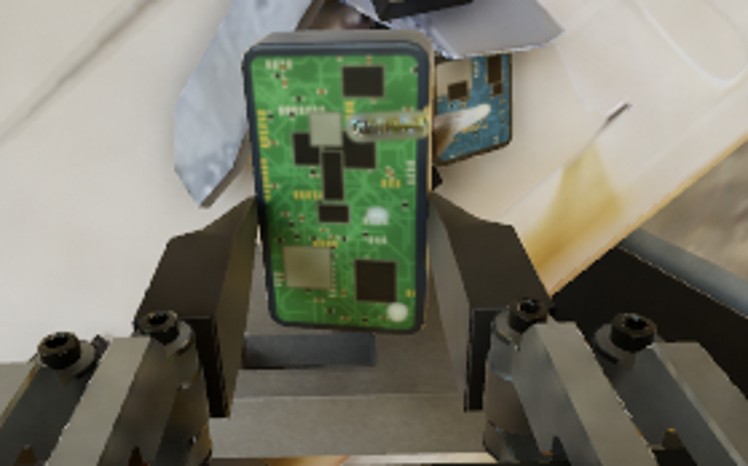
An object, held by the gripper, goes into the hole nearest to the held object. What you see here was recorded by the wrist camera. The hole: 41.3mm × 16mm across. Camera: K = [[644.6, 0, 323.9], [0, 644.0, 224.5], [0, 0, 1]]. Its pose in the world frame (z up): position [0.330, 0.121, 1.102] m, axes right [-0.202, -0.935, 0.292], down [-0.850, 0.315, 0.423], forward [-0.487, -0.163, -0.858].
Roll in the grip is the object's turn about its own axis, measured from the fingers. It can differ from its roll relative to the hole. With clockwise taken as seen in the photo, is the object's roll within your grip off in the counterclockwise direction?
No
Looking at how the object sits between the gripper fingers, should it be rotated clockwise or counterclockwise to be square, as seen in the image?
Counterclockwise
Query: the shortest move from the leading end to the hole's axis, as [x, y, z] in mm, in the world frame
[1.4, 9.0, -15.2]
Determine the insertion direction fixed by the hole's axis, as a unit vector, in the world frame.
[-0.99, 0.15, 0.00]
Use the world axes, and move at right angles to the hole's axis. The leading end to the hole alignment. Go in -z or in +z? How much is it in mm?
-z, 15 mm
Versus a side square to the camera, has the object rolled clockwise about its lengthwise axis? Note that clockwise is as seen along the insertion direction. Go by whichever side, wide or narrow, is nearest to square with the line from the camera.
yes
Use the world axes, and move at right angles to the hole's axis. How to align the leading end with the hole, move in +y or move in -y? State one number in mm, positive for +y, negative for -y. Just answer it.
9
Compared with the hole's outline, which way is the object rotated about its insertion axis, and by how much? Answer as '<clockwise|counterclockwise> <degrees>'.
clockwise 9.1
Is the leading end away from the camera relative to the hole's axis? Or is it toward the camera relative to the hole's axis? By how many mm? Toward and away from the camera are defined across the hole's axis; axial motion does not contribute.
toward, 12 mm
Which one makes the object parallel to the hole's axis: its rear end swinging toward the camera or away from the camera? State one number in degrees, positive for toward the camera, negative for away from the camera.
0.4
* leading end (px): (349, 316)
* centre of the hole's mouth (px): (305, 350)
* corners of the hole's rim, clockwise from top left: (239, 336), (375, 332), (377, 366), (231, 370)
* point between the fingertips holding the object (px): (340, 208)
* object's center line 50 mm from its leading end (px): (341, 134)
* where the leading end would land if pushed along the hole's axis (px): (352, 375)
